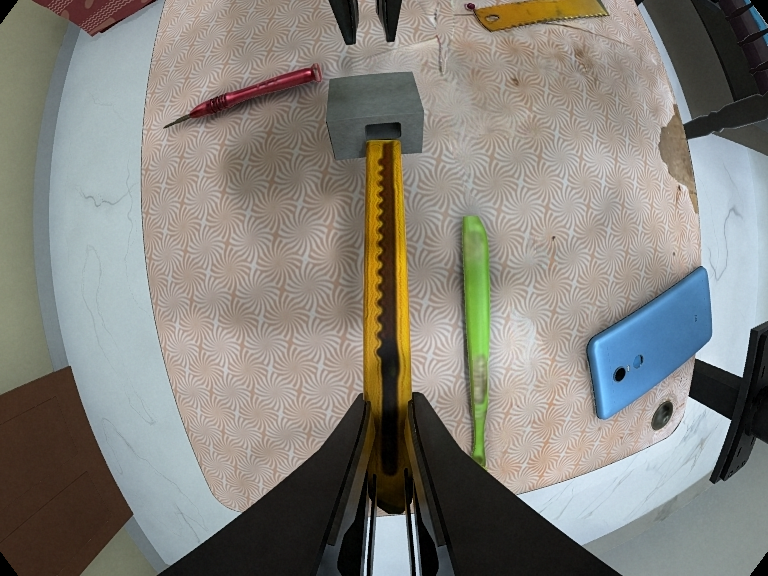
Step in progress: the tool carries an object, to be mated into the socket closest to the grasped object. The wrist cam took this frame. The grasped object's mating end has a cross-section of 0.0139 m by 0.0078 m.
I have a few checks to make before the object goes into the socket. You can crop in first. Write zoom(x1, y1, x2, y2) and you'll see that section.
zoom(280, 70, 450, 240)
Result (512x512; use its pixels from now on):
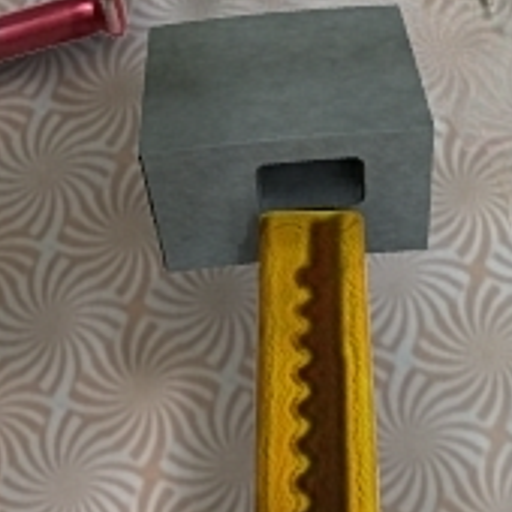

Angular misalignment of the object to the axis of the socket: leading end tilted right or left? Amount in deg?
4° right

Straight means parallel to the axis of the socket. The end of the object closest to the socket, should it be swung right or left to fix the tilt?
It should be swung left.

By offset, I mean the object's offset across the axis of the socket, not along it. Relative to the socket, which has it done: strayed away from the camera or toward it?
away

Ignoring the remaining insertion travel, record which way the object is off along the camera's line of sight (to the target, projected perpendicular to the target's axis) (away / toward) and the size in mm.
Away, 5.3 mm

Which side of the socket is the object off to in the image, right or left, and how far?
Left, 0.6 mm

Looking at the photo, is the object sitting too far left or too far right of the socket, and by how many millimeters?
Too far left, 0.6 mm

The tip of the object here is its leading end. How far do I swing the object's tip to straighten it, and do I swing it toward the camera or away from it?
3°, away from the camera

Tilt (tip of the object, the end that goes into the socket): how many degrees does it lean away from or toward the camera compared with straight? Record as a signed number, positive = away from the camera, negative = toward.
-3°
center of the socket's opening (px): (310,184)
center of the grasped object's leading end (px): (311,226)
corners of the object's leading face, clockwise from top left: (258,207), (363,206), (361,245), (261,247)
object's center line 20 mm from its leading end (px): (312,338)
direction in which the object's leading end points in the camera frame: [-0.01, -0.94, 0.34]
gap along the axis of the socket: 2.7 mm
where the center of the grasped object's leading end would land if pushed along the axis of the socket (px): (309,214)
